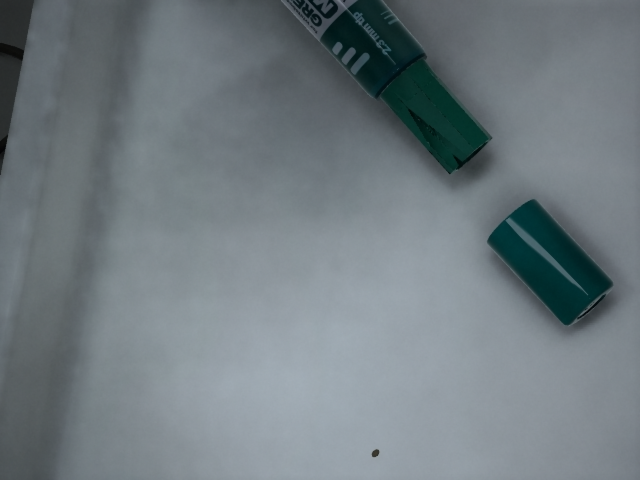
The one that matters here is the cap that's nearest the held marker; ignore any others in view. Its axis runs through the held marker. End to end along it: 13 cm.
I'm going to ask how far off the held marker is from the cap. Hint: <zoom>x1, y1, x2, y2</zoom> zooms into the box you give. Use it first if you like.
<zoom>330, 0, 640, 310</zoom>
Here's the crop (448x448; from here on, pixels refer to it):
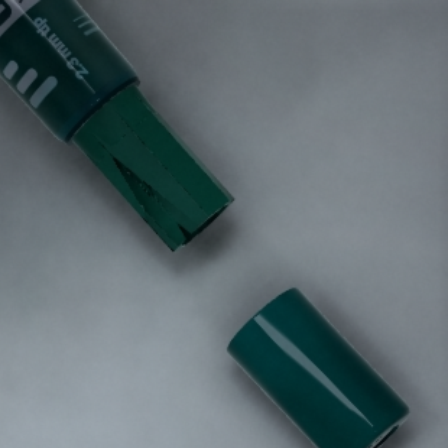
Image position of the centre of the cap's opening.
[262, 319]
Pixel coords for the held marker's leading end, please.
[204, 225]
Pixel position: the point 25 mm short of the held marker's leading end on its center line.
[116, 127]
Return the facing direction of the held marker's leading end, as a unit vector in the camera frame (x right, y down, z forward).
[0.65, 0.75, -0.10]
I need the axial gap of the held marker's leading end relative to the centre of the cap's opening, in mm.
20.3
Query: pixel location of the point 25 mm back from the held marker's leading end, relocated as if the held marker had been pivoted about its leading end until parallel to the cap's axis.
[116, 132]
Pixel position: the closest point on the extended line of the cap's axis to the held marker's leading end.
[190, 242]
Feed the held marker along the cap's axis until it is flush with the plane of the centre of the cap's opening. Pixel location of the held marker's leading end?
[276, 303]
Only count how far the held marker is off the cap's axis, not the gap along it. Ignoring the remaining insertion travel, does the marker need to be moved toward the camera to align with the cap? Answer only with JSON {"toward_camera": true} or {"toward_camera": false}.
{"toward_camera": false}
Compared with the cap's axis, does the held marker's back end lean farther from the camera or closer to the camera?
Closer
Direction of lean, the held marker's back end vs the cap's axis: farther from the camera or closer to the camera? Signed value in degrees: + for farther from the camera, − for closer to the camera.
-9
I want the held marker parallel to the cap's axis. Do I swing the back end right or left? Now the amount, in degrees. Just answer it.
1 degree left
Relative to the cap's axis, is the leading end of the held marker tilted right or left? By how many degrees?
1 degree left
